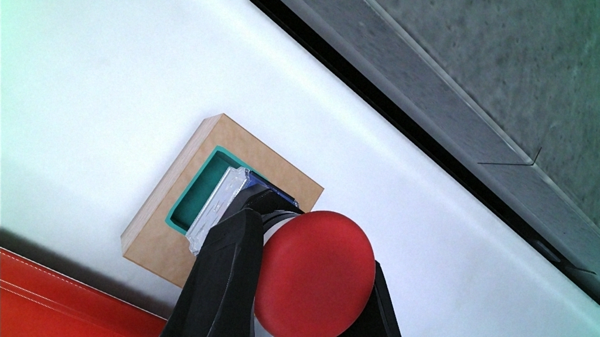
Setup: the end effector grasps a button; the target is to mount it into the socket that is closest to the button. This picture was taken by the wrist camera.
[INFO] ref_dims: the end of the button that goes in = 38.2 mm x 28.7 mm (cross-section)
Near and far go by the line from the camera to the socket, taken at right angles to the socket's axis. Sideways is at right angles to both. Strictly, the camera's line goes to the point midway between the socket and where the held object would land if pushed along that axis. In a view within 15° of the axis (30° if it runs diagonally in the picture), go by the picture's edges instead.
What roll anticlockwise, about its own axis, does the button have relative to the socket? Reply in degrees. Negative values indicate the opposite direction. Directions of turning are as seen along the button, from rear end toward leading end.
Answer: +3
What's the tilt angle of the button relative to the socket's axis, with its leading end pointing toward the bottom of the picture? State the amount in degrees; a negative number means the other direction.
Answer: -4
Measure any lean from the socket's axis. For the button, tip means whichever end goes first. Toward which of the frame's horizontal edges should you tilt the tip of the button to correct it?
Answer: Toward the bottom edge
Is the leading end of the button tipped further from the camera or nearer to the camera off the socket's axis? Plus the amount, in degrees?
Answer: 6° nearer
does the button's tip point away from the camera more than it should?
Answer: no
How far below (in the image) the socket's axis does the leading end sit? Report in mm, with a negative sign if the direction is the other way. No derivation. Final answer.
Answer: +3.0
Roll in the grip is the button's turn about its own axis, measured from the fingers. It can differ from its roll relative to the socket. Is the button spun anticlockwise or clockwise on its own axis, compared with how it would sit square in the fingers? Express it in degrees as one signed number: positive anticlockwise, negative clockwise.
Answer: -6
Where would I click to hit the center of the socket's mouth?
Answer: (219, 201)
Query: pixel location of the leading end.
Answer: (234, 216)
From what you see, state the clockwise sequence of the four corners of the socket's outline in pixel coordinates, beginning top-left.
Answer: (217, 148), (267, 183), (222, 253), (167, 220)
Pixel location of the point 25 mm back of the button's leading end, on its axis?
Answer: (256, 233)
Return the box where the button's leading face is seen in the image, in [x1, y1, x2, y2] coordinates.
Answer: [184, 165, 280, 264]
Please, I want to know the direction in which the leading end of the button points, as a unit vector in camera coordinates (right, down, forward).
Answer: [-0.46, -0.15, 0.88]
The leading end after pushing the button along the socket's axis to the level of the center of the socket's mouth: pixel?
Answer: (216, 206)
